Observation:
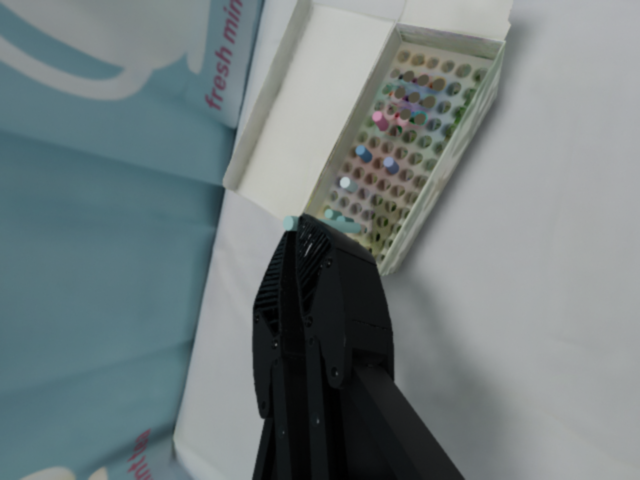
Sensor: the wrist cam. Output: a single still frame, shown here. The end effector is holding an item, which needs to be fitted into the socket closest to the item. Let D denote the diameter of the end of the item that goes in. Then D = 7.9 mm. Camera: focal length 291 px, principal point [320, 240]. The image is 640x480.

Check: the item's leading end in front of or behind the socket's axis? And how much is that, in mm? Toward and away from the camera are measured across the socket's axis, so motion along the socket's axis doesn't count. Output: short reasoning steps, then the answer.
Leading end at [356, 228], socket at [361, 229]
Gap along the axis ≈ 22.1 mm
Pushed straight in, it lands at [366, 230]
Its miss has a component of 4.2 px toward the viewer
Scale that way ≈ 1.16 px/mm
Offset = 4.2 / 1.16 = 3.6 mm
Answer: In front, 3.6 mm

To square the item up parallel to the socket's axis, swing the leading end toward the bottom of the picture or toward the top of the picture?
Down

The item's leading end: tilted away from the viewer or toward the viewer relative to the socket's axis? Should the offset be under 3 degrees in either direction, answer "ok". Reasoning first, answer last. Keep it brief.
If it were straight, the item would be seen about 21° from end-on
It's seen about 33° from end-on
Its back end leans 33 - 21 = 12° away from the viewer, so its leading end points toward the viewer
Answer: Toward
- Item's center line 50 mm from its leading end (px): [312, 224]
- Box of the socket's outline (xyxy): [356, 224, 367, 234]
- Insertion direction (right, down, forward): [0.46, 0.05, 0.89]
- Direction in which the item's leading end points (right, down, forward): [0.65, 0.01, 0.76]
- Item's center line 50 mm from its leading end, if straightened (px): [327, 221]
